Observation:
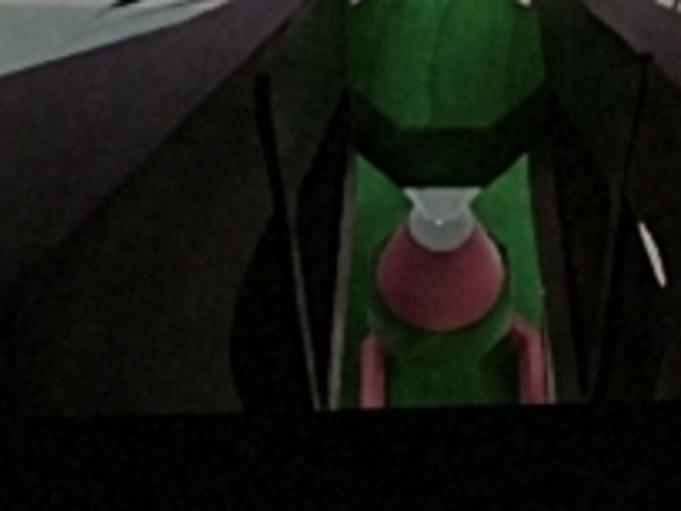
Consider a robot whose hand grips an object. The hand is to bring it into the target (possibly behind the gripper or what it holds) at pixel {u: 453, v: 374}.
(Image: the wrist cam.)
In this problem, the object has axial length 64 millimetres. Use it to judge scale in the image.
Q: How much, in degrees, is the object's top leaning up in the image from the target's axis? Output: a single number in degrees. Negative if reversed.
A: 8
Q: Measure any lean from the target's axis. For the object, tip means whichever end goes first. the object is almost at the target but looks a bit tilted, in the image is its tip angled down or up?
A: its tip is angled down.
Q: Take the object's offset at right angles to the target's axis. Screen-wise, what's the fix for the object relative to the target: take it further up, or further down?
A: Take it further down on the screen.
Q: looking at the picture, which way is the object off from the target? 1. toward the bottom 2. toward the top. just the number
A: 2
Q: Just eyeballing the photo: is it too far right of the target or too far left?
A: It's too far left.
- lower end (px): (440, 307)
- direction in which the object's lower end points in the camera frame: [-0.10, 0.55, 0.83]
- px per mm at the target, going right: 5.7
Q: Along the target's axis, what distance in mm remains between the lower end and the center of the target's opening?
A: Can't tell exactly from nearly end-on: roughly 10 to 27 mm. A look from the side would help.
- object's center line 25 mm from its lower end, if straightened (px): (443, 254)
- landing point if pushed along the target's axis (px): (438, 335)
